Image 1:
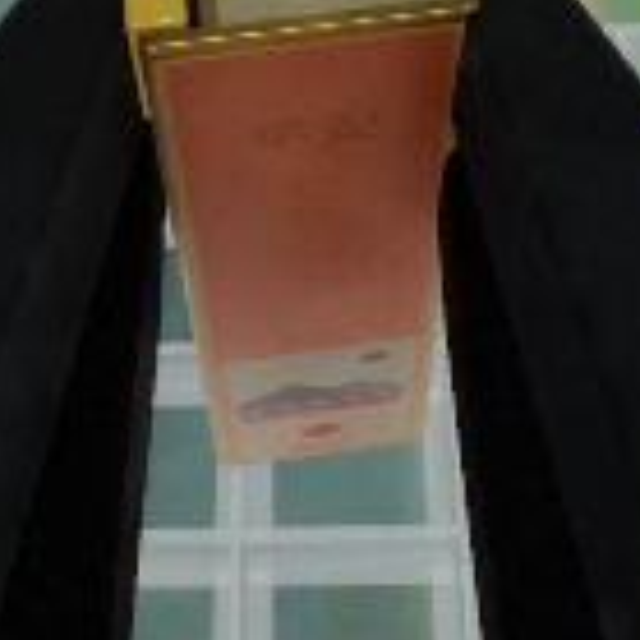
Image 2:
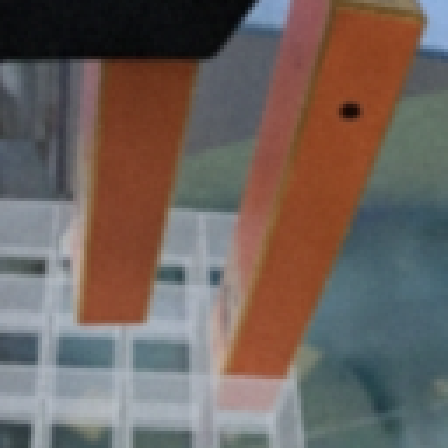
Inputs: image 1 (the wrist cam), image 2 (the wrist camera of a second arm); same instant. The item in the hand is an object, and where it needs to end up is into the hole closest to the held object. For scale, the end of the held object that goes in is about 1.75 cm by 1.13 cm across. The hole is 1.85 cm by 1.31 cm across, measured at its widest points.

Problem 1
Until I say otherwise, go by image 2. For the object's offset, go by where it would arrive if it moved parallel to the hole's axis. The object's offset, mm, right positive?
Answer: 2.5 mm
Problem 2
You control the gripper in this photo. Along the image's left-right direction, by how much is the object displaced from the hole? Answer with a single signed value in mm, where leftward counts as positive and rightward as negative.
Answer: -2.5 mm
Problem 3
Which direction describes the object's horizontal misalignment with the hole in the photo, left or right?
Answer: Right
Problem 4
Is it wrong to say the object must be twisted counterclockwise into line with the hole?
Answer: Yes
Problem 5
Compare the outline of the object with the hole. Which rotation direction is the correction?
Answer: Clockwise
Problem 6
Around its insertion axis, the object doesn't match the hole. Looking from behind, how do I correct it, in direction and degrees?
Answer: Clockwise by 7°
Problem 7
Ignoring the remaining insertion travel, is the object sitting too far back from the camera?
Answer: Yes.
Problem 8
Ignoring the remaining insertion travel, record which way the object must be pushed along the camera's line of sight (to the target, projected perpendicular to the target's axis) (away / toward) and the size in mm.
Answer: Toward, 2.8 mm
